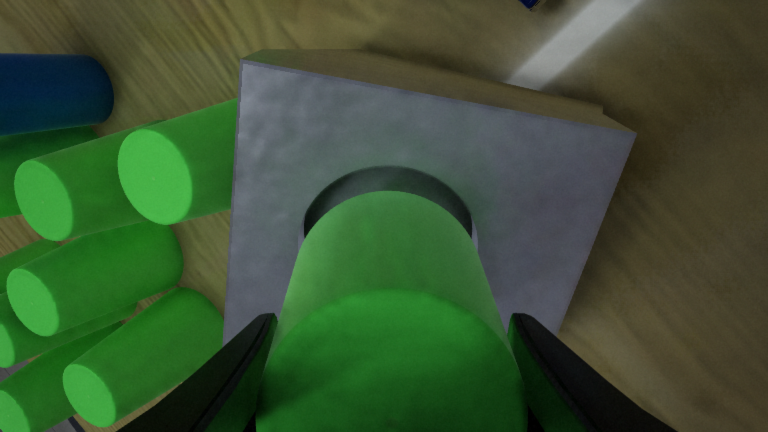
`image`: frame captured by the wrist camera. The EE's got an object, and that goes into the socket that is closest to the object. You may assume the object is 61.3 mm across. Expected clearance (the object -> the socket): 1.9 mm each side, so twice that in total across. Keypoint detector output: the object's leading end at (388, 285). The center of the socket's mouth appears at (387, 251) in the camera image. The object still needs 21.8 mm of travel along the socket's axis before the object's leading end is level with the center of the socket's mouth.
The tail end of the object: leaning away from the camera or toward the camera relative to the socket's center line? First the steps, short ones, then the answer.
If it were straight, the object would be seen about 32° from end-on
It's seen about 15° from end-on
Its tail end leans 32 - 15 = 17° toward the camera, so its leading end points away from the camera
=> Toward
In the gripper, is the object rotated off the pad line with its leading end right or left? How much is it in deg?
0 degrees
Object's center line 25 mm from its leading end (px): (388, 308)
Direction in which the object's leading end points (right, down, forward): [0.00, -0.12, 0.99]
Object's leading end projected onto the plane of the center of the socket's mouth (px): (388, 253)
